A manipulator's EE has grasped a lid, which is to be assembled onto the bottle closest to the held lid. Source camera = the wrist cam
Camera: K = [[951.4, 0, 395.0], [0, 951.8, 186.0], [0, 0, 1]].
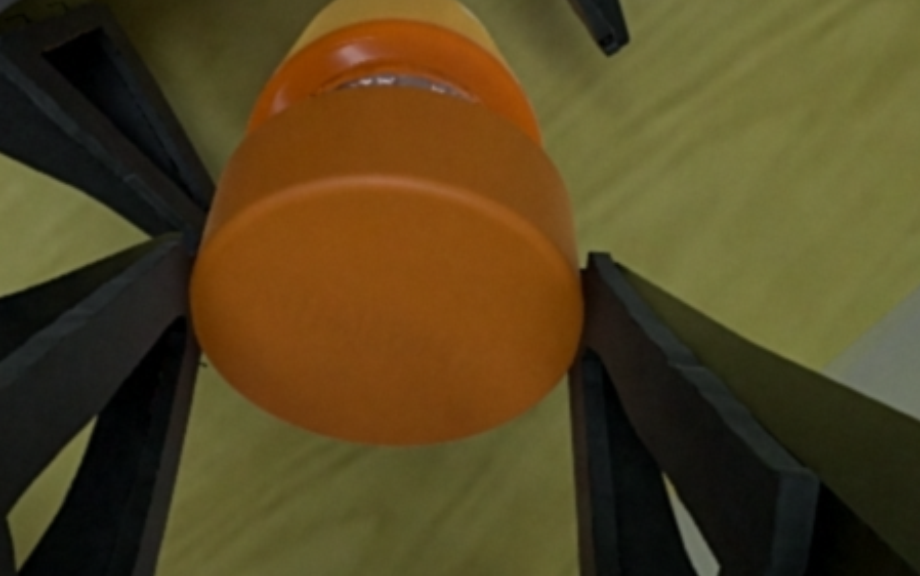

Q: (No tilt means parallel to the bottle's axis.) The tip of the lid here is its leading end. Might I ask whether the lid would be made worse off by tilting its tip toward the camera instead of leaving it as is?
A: Yes
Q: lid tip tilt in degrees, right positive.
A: 2
